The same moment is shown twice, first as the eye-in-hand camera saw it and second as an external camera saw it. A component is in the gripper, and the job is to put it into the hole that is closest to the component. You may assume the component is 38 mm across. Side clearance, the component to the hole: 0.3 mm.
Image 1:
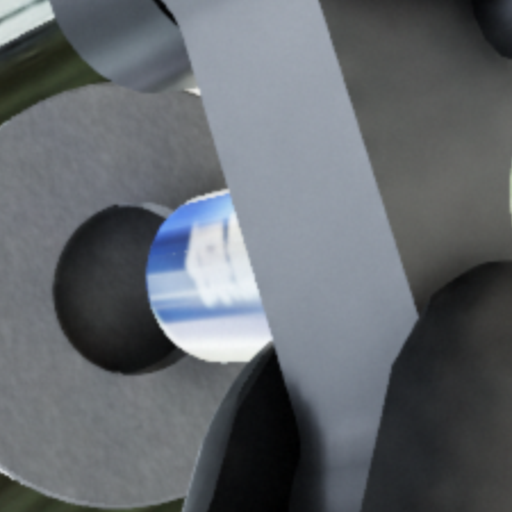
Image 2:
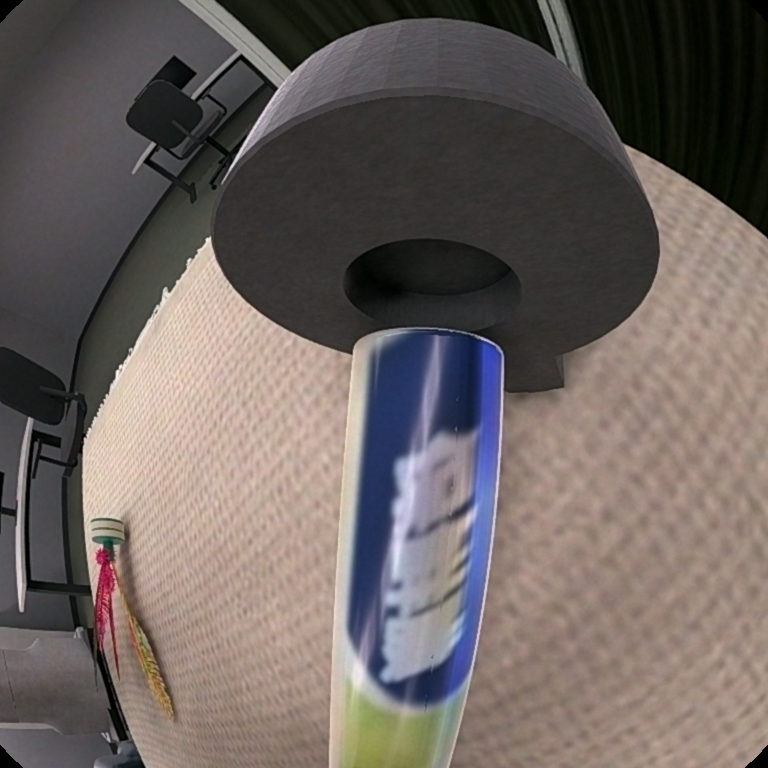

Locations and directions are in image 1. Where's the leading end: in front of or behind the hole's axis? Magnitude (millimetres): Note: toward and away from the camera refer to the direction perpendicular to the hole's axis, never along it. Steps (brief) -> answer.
Image 1: leading end at [219, 276], hole at [137, 287]
Image 2: leading end at [428, 348], hole at [432, 295]
Let g be the gap along the axis, d the offset away from image 1's camera, and s the offset downward in image 1
s ≈ -1.1 mm
In image 1 it looks 18.6 mm out along the axis: 0.29 g + 0.96 d + 0.01 s = 18.6
In image 2 it looks 13.5 mm out along the axis: 0.86 g + 0.51 d - 0.03 s = 13.5
Solving: g = 5.1 mm, d = 17.9 mm
Answer: behind, 17.9 mm
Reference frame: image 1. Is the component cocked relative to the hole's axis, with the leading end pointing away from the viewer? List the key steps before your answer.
Leading end at [219, 276]
10 mm back along its center line: [239, 274]
If it were straight, that would be at [234, 275]
The difference has a component of 5.2 px away from the viewer
At about 4.19 px/mm, that's 5.2 / 4.19 = 1.2 mm
Its back end leans asin(1.2 / 10) = 7° that way, so its leading end points toward the viewer
Answer: no
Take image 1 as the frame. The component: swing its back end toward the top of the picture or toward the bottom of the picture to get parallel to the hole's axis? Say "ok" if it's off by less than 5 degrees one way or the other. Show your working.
Leading end at [219, 276]
10 mm back along its center line: [239, 274]
If it were straight, that would be at [234, 275]
The difference has a component of 1.3 px toward the top of the picture
At about 4.55 px/mm, that's 1.3 / 4.55 = 0.3 mm
Its back end leans asin(0.3 / 10) = 2° that way, so its leading end points toward the bottom of the picture
Answer: ok
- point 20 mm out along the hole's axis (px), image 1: [164, 285]
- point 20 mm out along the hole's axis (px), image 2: [425, 384]
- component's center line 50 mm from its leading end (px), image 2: [415, 546]
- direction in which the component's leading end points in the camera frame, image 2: [0.07, -0.98, 0.16]
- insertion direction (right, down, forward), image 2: [0.11, -0.95, 0.28]
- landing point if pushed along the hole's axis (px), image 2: [430, 331]
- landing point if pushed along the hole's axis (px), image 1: [211, 277]
